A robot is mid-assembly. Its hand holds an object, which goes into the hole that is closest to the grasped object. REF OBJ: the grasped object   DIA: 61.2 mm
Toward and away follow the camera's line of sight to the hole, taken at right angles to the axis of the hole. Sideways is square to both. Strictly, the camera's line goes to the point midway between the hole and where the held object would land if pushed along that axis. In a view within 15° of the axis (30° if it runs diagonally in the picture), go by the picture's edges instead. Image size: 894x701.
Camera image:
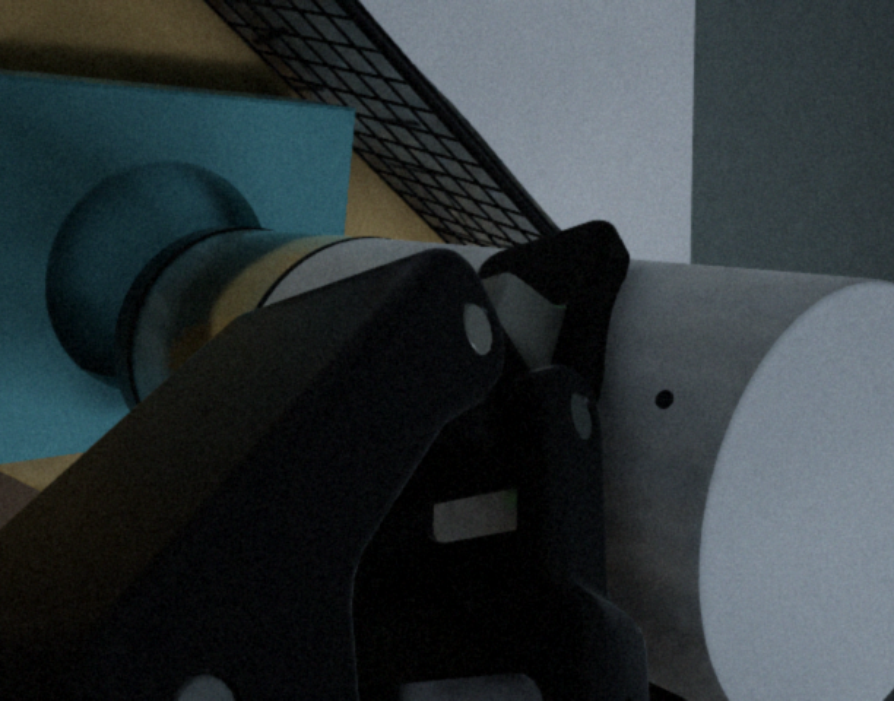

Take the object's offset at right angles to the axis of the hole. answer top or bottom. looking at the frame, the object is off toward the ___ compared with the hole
bottom

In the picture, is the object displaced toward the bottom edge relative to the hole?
Yes

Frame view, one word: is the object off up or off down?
down

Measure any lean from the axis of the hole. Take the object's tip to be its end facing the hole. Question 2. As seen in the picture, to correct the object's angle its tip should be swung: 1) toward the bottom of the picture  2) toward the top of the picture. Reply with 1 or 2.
2

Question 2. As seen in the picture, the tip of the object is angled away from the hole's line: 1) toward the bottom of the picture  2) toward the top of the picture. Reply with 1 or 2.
1

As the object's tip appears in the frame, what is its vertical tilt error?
Tip tilted down

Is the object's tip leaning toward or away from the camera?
It's leaning away from the camera.

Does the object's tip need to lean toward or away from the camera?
It needs to lean toward the camera.

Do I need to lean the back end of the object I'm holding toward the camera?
No.

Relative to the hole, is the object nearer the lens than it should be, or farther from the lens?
Farther

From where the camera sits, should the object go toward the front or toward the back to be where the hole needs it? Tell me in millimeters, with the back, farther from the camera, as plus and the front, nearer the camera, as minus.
-10.9 mm
